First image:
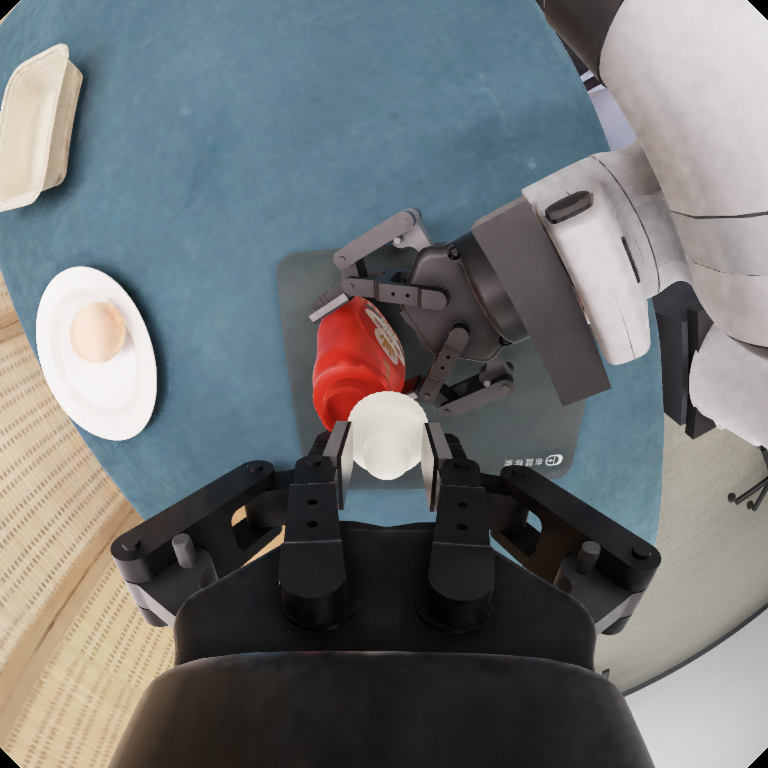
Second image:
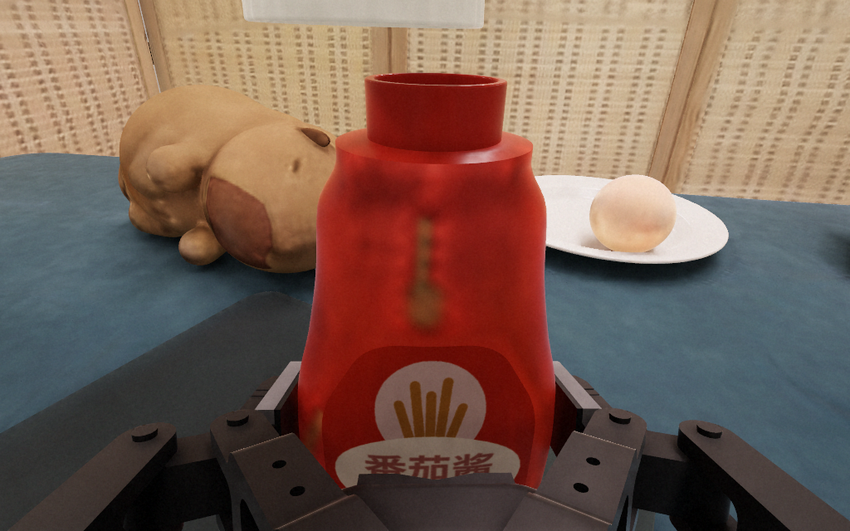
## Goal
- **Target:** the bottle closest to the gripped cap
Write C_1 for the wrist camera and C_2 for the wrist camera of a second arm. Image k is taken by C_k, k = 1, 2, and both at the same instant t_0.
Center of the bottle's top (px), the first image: (349, 414)
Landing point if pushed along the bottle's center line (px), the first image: (387, 418)
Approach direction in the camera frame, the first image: [0.02, -0.39, 0.92]
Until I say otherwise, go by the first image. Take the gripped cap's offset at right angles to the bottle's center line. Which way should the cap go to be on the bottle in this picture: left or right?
left
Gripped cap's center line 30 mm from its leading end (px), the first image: (386, 464)
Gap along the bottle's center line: 9.2 mm
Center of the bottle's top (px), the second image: (435, 78)
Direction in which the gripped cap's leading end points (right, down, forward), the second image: [-0.03, 0.88, 0.48]
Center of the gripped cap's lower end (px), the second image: (367, 25)
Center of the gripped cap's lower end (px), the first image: (387, 427)
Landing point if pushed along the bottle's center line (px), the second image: (369, 84)
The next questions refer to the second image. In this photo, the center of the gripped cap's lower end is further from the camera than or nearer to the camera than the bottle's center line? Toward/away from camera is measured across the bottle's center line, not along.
Nearer
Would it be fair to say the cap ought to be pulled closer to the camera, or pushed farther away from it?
pushed
